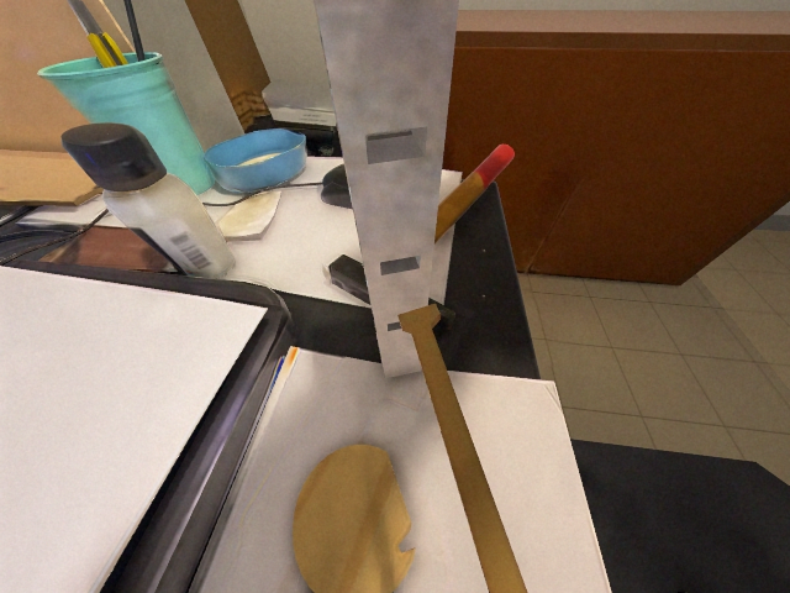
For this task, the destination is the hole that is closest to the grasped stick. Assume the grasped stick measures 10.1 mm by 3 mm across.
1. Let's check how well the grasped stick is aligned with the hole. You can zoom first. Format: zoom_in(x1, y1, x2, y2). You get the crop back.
zoom_in(320, 220, 620, 520)
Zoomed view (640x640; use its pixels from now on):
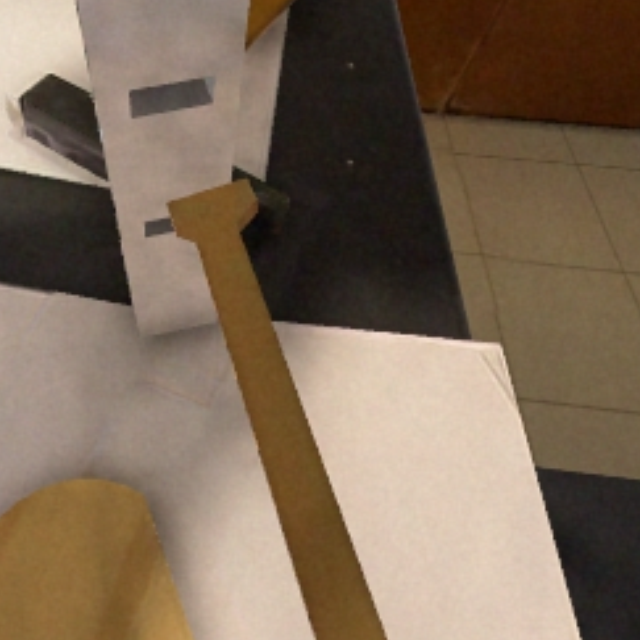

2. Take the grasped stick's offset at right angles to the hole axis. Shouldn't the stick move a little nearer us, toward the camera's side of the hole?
No

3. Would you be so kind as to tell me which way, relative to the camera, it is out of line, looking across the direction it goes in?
Toward the camera

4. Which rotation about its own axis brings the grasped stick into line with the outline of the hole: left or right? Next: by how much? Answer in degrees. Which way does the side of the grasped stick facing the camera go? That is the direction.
right, 9 degrees
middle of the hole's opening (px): (172, 97)
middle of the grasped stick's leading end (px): (207, 196)
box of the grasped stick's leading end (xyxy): [165, 177, 248, 214]
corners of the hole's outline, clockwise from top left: (127, 90), (215, 75), (214, 103), (131, 118)
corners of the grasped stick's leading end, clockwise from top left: (165, 201), (247, 177), (248, 191), (169, 214)
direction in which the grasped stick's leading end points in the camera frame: [-0.22, -0.77, 0.60]
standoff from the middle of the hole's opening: 21.3 mm
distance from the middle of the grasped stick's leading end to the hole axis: 4.4 mm
